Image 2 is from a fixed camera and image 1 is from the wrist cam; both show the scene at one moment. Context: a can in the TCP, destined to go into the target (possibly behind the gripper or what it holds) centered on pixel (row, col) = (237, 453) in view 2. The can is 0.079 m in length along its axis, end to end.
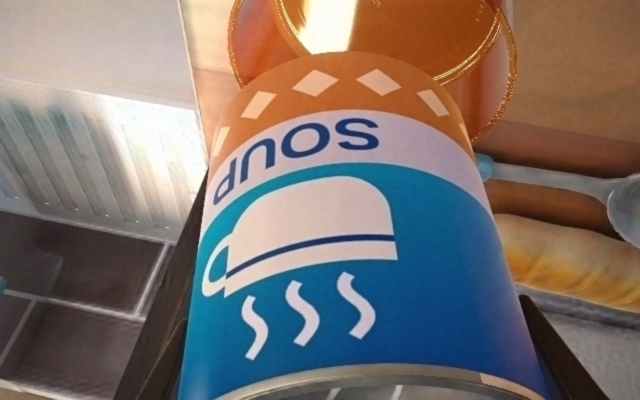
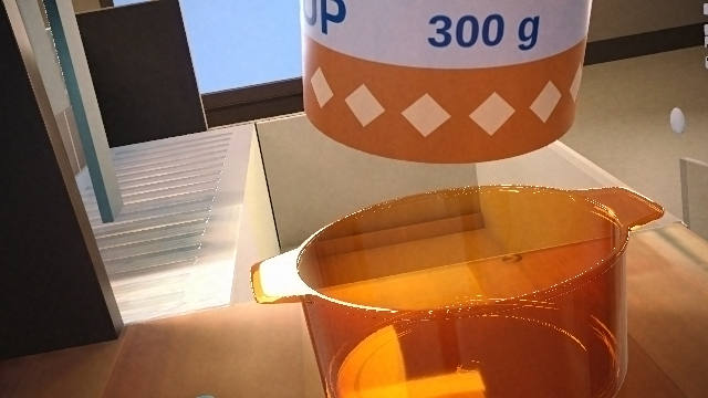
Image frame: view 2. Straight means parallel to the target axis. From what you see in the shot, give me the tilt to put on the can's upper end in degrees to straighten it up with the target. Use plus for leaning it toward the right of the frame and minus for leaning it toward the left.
-9°
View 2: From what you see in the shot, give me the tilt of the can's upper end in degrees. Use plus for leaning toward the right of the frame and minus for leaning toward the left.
9°
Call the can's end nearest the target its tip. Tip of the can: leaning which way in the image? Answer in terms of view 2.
Left
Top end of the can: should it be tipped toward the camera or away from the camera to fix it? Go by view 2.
away
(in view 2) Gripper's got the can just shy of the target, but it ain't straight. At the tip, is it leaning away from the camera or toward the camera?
Away
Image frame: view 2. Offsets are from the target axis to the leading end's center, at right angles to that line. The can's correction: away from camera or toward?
Toward the camera.
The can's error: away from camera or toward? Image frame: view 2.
Away from the camera.
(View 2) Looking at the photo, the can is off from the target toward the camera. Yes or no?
No
